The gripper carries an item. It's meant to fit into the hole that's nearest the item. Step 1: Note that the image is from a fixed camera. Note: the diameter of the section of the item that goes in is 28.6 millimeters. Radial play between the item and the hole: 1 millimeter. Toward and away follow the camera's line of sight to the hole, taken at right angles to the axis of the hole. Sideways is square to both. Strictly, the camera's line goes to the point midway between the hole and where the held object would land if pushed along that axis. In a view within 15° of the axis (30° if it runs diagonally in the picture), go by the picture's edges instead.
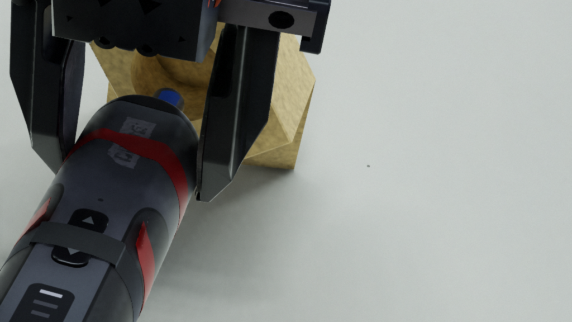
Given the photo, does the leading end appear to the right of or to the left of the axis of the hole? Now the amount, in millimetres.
1.1 mm right
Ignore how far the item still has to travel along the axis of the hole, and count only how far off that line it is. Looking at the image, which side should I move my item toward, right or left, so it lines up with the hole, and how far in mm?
Left, 1.1 mm
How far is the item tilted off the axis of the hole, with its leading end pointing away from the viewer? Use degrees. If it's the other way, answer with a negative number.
0
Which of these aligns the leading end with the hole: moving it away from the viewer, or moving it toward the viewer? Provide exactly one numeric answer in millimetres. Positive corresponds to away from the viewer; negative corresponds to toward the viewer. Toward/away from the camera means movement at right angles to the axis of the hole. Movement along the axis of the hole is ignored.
3.3
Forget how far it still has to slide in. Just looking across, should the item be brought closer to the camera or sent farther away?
farther away
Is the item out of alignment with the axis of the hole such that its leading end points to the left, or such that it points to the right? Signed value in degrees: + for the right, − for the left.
-1
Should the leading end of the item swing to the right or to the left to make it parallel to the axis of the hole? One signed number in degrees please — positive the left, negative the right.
-1
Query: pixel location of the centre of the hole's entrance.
[178, 77]
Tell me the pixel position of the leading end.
[168, 103]
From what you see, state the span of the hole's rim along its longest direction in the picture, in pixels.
99
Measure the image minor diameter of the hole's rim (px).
85
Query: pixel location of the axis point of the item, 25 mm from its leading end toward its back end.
[148, 139]
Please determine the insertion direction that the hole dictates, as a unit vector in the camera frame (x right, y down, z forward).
[0.17, -0.45, 0.88]
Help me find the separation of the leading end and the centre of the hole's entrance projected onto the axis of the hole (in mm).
23.5
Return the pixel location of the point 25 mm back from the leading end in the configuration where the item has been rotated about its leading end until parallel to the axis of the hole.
[147, 139]
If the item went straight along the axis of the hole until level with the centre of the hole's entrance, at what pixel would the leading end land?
[185, 71]
